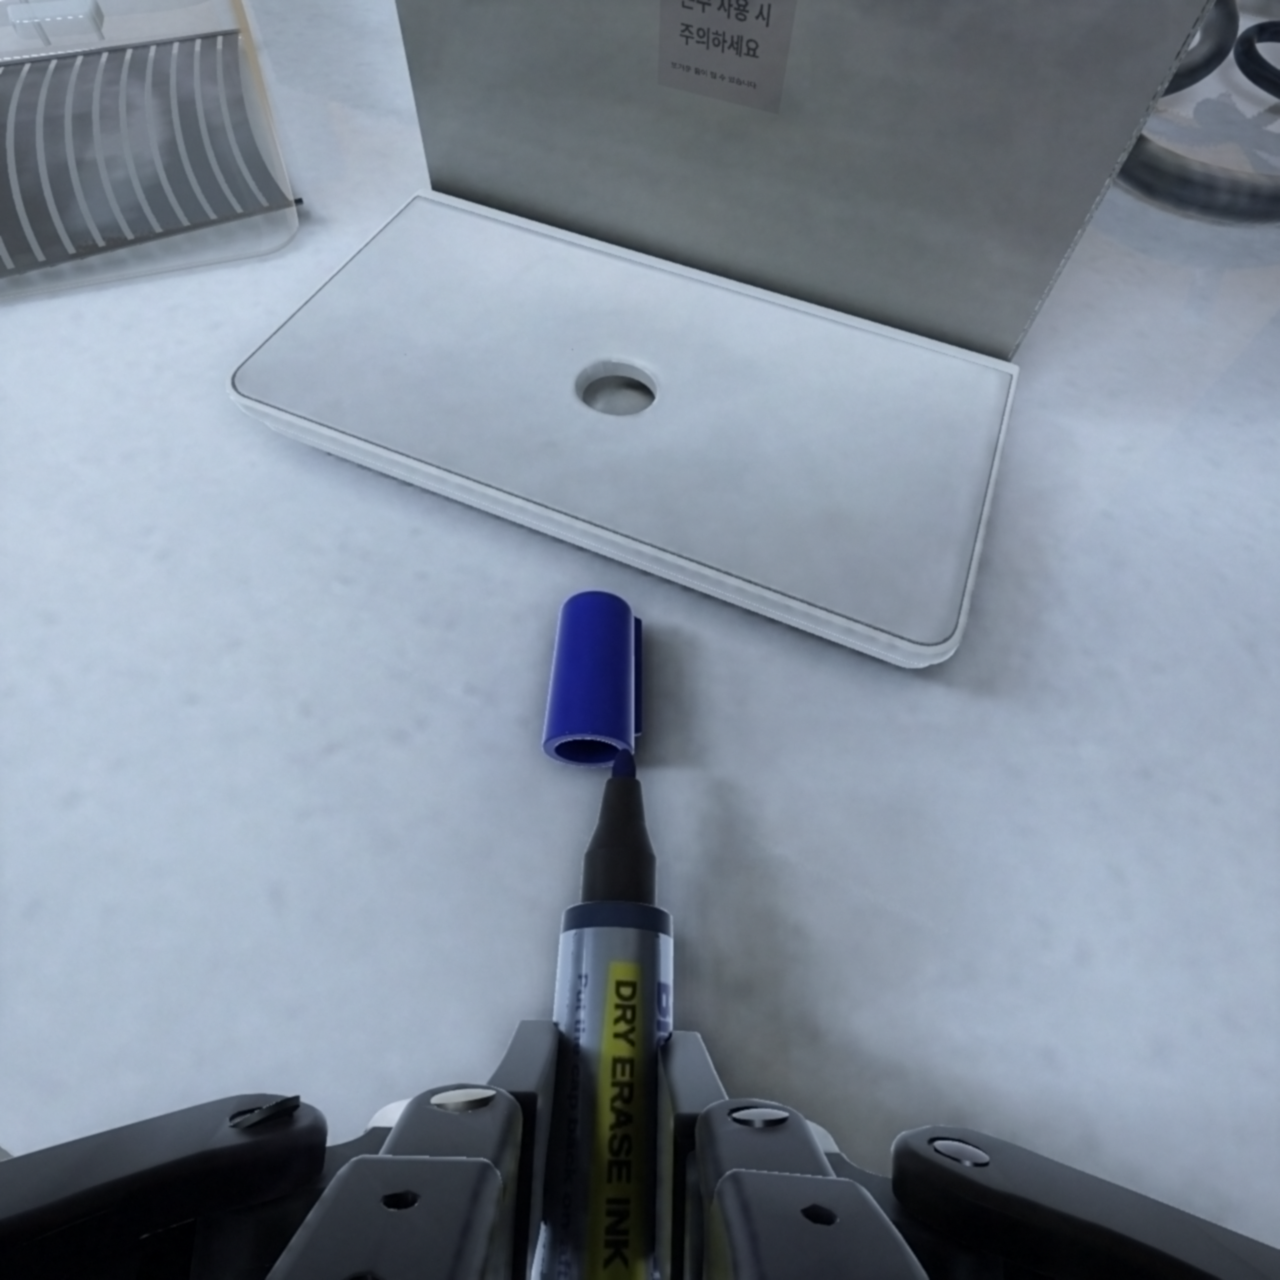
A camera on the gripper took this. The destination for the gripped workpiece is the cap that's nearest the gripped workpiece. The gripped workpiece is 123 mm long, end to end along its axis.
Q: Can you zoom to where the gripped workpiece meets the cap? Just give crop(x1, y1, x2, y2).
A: crop(500, 630, 730, 860)
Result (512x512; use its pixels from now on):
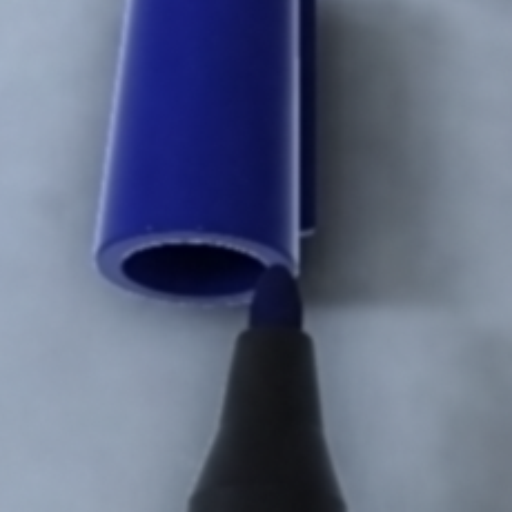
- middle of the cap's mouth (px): (195,270)
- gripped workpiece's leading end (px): (278,264)
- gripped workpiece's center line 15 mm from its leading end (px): (270,435)
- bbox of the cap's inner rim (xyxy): [120, 241, 270, 297]
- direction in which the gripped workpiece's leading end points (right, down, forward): [0.03, -0.84, 0.54]
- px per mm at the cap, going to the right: 11.0
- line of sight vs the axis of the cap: 69 degrees
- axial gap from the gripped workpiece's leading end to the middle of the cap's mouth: 3 mm
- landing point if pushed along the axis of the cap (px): (279,234)

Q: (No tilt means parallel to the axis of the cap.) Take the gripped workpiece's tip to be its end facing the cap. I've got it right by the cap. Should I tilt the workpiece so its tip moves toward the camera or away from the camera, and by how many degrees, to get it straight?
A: Tip toward the camera, 3°

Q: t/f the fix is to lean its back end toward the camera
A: false

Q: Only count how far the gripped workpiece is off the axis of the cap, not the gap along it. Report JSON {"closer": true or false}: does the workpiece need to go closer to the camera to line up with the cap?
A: {"closer": false}

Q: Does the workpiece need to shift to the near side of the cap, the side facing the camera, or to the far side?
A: far
